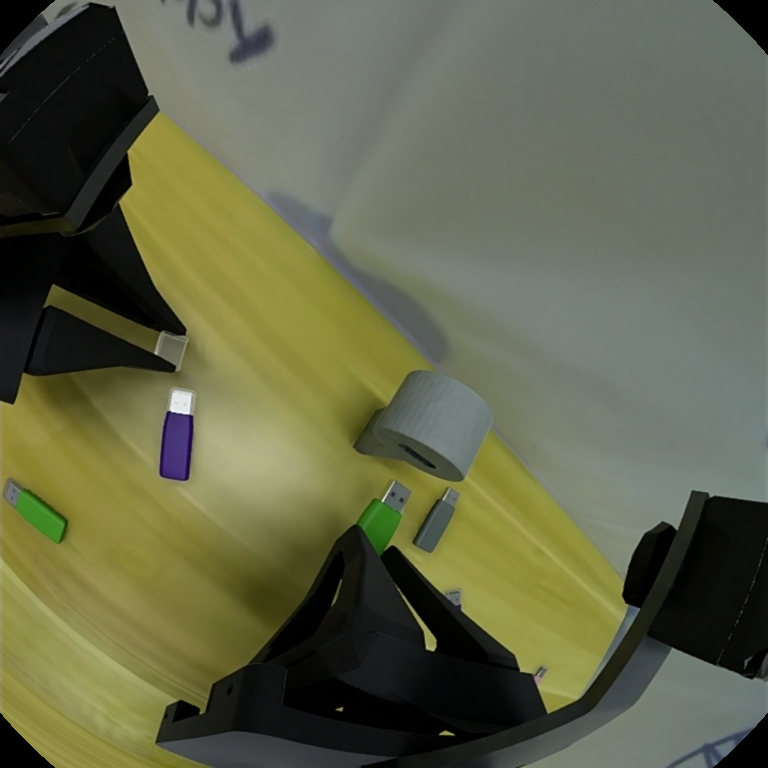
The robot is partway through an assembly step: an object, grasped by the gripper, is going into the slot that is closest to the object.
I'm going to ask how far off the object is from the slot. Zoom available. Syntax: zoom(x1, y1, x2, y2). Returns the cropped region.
zoom(330, 440, 460, 570)
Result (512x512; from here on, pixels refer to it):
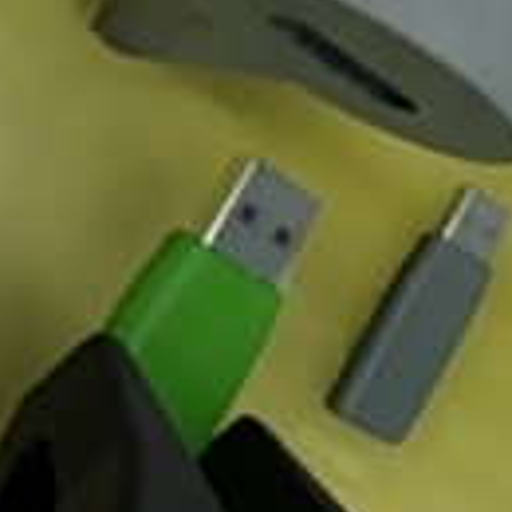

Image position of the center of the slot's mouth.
[344, 65]

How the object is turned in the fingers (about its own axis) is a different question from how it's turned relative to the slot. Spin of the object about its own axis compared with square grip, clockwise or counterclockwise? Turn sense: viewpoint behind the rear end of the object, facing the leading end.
Clockwise

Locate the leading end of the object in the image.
[280, 177]

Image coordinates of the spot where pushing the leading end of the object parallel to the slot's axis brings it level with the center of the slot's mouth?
[340, 73]

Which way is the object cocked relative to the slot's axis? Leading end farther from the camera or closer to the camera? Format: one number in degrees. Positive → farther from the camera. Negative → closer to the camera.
1

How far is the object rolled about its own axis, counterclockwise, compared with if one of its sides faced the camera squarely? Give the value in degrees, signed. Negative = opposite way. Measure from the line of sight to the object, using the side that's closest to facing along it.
-35

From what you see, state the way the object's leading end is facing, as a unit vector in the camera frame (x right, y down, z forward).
[0.51, -0.78, 0.37]

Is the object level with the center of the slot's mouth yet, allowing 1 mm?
No

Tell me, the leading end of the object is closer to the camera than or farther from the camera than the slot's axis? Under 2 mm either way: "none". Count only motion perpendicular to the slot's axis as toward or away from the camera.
Farther

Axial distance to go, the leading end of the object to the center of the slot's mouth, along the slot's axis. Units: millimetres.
14.3 mm

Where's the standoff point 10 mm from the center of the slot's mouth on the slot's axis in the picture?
[301, 139]
